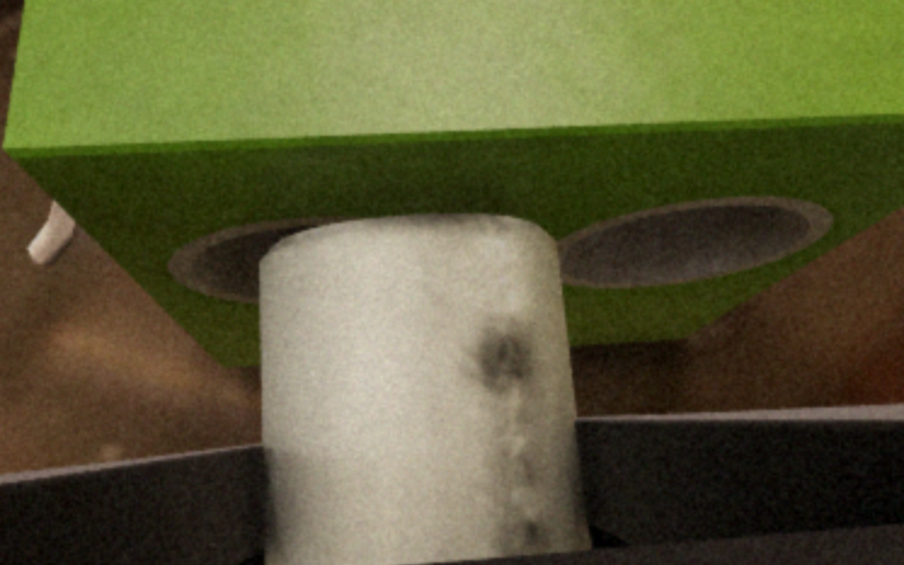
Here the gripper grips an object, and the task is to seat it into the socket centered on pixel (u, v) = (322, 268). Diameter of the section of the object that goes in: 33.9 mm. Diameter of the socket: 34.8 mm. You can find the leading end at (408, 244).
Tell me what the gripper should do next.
Swing the object's tail end 8° toward the viewer, pivoting on its leading end. Move the object 1.09 cm to the left and 1.82 cm away from the viewer. Then slide it straight in.
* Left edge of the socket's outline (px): (192, 275)
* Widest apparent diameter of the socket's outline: 257 px
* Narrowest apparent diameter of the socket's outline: 75 px
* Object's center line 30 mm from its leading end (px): (426, 521)
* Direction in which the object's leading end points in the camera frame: [-0.07, -0.96, 0.26]
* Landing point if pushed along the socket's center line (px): (406, 218)
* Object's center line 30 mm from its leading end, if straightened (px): (426, 524)
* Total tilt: 8°
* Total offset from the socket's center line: 2.12 cm
